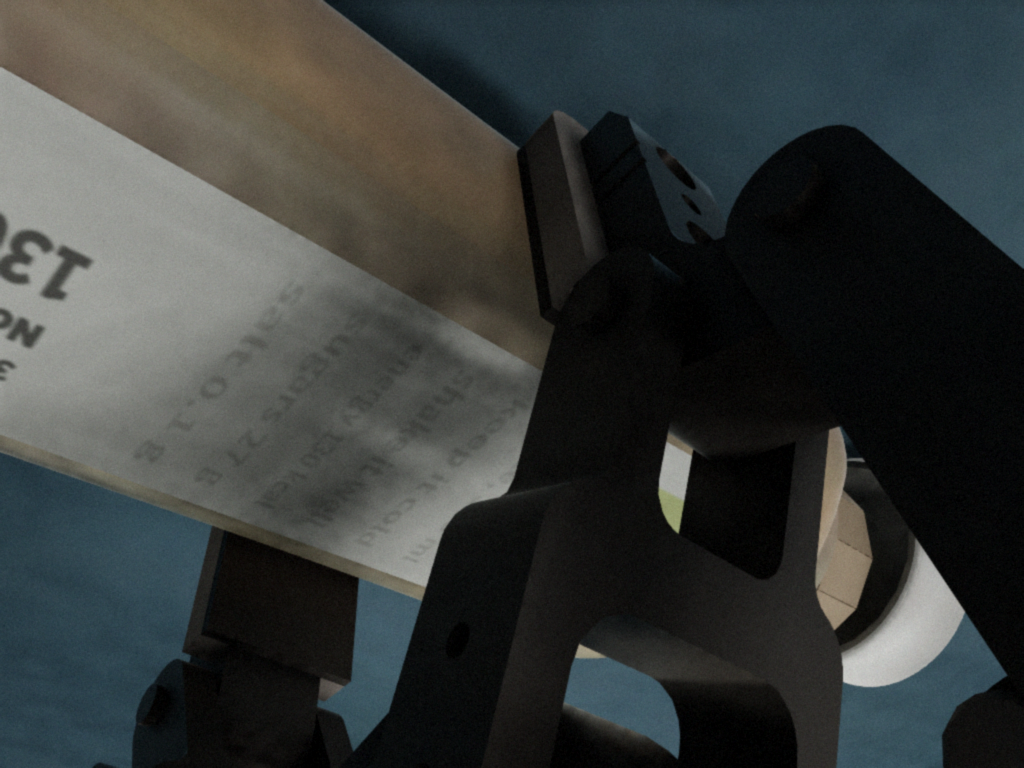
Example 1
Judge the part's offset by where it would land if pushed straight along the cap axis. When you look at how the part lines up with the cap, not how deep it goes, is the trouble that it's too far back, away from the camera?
Yes
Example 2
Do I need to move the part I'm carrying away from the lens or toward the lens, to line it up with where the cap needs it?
I need to move it toward the lens.
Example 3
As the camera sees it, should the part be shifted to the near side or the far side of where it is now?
the near side
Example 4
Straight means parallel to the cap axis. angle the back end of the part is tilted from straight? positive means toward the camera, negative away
+11°
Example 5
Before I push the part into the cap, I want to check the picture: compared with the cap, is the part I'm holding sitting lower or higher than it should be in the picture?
lower
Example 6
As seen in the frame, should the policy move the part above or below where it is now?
Above
